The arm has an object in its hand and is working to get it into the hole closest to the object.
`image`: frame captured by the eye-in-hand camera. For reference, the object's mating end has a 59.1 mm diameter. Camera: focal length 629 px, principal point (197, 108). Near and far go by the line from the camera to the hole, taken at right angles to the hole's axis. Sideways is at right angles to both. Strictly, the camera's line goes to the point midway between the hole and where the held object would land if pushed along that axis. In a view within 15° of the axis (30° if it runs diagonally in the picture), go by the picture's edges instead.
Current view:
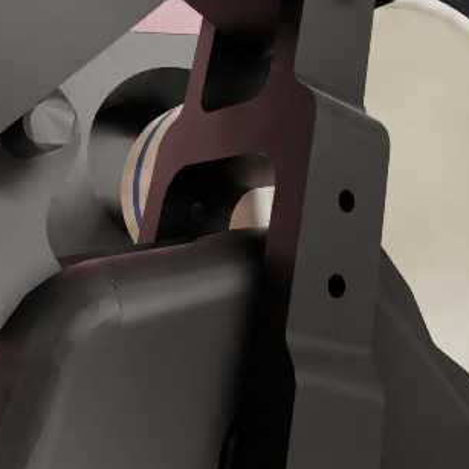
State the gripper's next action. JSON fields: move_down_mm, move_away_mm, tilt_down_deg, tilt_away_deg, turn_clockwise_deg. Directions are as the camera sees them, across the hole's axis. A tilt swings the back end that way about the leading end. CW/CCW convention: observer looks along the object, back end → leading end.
{"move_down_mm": -11.3, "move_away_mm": 5.1, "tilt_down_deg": -11, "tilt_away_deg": 1, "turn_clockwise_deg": 0}
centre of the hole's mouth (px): (184, 158)
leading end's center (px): (202, 191)
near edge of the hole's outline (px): (99, 203)
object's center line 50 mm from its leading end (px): (308, 190)
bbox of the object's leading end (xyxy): [120, 104, 274, 281]
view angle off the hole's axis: 27°
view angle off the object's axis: 29°
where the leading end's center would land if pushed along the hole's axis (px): (188, 197)
